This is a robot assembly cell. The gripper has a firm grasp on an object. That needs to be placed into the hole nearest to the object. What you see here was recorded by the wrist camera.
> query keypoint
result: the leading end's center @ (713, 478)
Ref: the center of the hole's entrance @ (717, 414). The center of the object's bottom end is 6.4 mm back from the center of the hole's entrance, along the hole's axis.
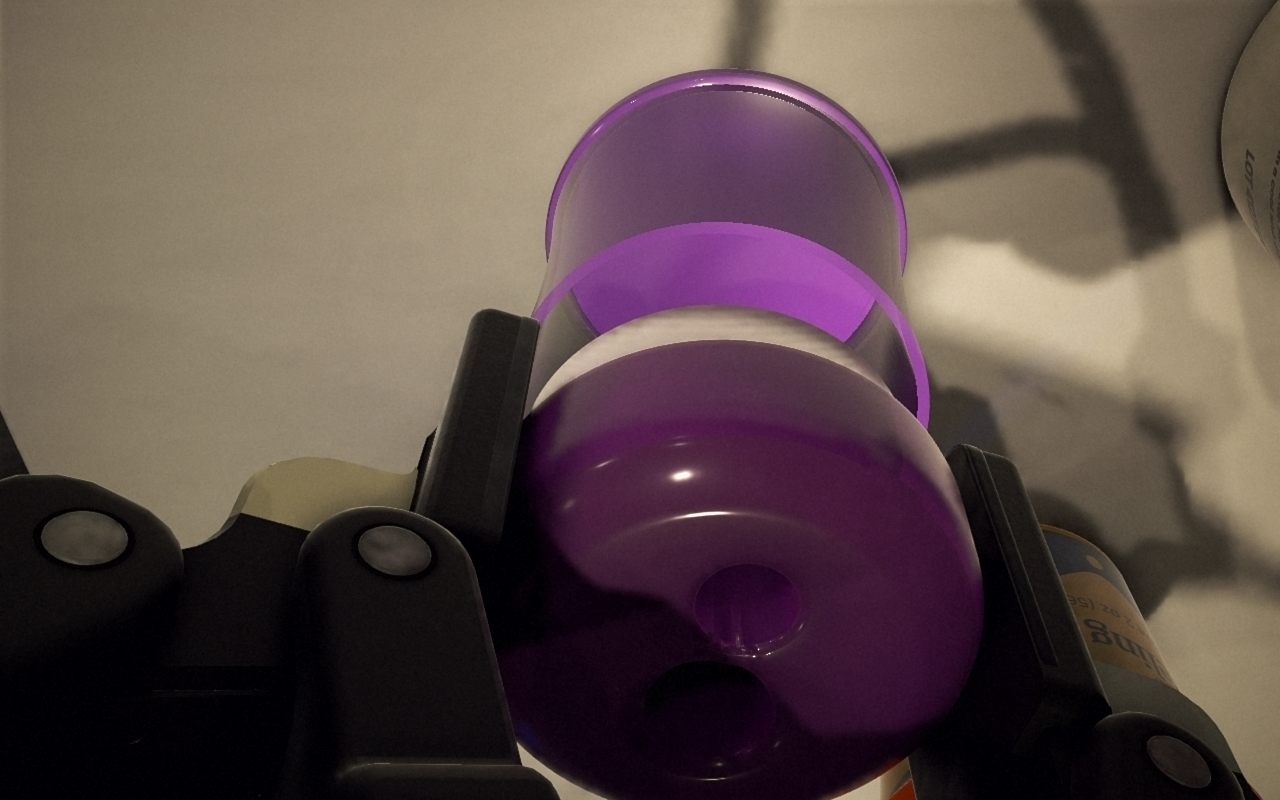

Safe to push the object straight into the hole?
No. Tilt the object's rear end 3° left, pivoting on its leading end. Move the object 4 mm toward the camera. Then slide it straight in.
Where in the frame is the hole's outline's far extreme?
(709, 570)
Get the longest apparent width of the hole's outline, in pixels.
396 px
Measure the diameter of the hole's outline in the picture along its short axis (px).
334 px
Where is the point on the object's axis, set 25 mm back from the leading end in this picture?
(721, 646)
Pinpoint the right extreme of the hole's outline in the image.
(917, 423)
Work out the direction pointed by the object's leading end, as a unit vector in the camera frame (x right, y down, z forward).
[0.02, -0.52, 0.85]
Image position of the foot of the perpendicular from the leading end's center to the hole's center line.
(715, 448)
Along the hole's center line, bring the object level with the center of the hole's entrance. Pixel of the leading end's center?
(715, 444)
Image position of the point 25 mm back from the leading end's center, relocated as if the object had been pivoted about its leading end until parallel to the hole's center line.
(705, 645)
